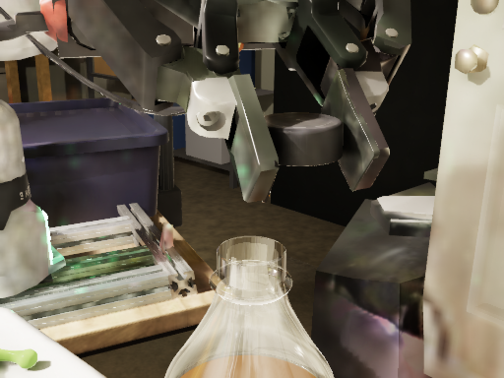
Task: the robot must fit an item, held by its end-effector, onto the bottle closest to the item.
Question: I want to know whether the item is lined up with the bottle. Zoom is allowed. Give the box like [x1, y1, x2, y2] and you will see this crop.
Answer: [190, 138, 430, 378]
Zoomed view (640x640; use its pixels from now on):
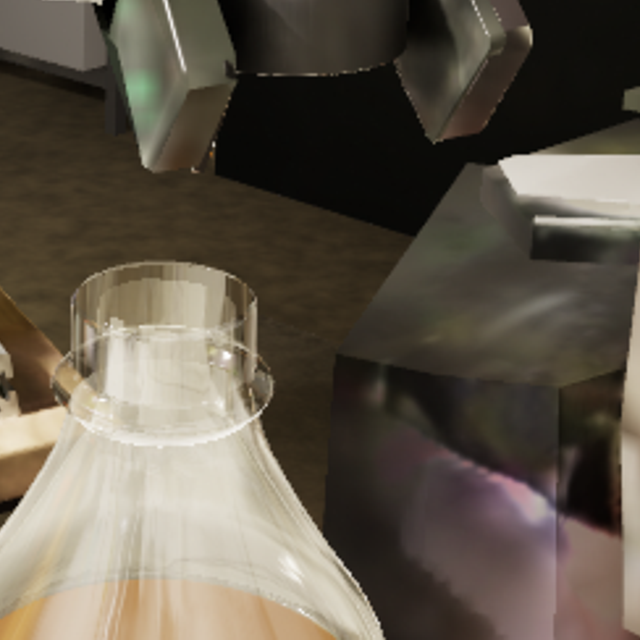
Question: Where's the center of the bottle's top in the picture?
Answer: (164, 295)
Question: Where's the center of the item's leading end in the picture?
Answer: (287, 43)
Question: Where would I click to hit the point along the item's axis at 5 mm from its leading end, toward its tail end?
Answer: (288, 5)
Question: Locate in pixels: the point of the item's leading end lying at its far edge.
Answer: (284, 13)
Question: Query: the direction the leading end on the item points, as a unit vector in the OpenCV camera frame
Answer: [0.00, 0.95, 0.32]
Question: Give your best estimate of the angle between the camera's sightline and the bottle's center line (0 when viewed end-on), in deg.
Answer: 65.9°
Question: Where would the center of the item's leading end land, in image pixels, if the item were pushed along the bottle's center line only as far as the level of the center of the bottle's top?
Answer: (277, 279)
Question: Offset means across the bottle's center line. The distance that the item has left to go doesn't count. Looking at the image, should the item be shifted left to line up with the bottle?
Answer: Yes
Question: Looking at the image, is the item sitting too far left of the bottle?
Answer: No
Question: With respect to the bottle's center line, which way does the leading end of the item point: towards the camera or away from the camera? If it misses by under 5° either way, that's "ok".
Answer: ok
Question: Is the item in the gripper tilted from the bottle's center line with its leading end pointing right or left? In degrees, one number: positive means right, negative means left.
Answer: 1.2
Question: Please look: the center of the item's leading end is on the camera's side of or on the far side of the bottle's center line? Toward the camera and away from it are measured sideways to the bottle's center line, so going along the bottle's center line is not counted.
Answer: far side
